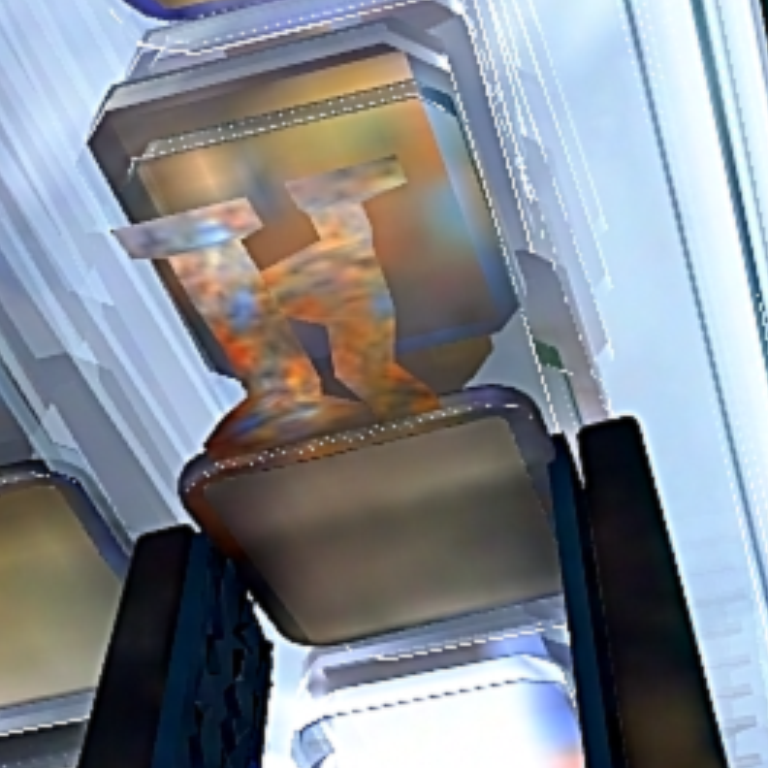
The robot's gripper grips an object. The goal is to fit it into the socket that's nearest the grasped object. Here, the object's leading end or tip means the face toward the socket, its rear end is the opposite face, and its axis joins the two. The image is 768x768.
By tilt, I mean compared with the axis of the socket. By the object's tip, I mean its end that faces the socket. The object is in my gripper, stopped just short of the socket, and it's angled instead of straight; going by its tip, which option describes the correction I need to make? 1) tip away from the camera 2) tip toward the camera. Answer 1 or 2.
1

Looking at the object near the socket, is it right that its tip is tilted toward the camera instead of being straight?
Yes

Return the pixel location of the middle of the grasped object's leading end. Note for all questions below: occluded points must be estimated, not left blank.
(398, 516)

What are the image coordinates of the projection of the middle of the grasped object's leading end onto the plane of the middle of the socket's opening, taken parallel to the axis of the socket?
(398, 452)

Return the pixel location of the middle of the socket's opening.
(397, 420)

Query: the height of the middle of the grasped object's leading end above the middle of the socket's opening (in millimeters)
8 mm

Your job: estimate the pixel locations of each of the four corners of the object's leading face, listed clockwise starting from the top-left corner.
(159, 457), (526, 369), (600, 566), (293, 636)

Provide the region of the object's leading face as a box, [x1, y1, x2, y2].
[159, 369, 600, 636]

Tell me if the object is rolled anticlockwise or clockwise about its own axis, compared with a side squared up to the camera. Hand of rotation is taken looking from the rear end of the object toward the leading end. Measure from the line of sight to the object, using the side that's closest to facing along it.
anticlockwise

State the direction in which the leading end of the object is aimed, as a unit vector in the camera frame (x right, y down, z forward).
[-0.13, -0.74, 0.66]

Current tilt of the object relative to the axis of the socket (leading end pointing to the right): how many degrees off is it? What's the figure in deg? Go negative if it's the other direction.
-4.7

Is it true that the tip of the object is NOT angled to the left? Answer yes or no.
no

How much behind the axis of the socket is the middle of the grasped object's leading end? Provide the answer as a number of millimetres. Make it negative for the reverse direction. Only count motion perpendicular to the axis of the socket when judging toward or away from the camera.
5
